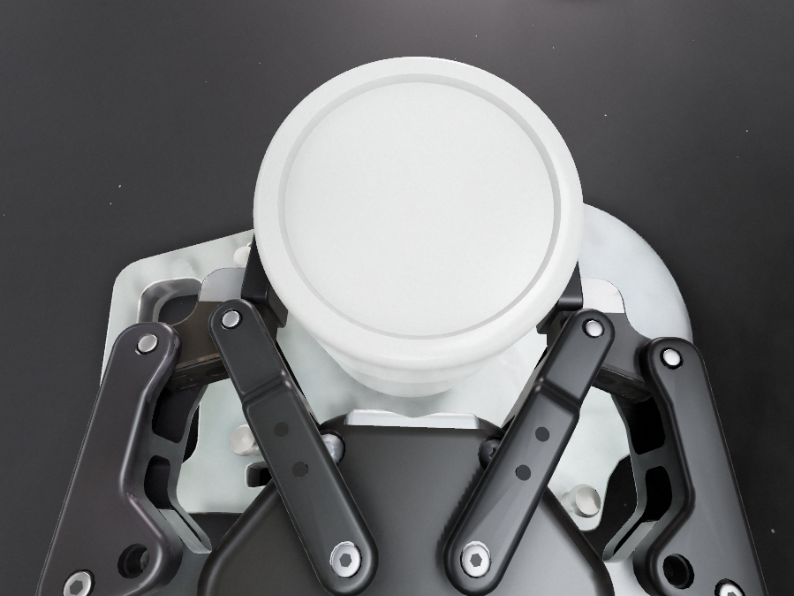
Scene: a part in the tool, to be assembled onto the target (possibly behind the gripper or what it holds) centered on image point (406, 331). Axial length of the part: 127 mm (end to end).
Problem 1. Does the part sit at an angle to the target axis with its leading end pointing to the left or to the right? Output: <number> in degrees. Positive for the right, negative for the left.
-0.5
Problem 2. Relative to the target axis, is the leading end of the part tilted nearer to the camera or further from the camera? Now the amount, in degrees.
further, 13.0°
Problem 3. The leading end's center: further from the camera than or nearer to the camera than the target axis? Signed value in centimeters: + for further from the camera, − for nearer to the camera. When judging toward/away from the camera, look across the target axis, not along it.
0.79
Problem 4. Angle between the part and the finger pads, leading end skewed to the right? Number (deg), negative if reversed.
-0.6
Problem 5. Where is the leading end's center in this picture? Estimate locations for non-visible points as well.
[411, 299]
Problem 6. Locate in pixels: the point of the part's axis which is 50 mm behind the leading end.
[413, 275]
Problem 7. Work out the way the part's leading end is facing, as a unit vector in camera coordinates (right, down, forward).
[-0.04, 0.24, 0.97]
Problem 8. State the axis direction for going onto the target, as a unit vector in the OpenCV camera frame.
[-0.03, 0.45, 0.89]
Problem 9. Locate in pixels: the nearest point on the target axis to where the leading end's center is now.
[406, 316]
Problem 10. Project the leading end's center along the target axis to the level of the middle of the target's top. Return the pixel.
[411, 315]
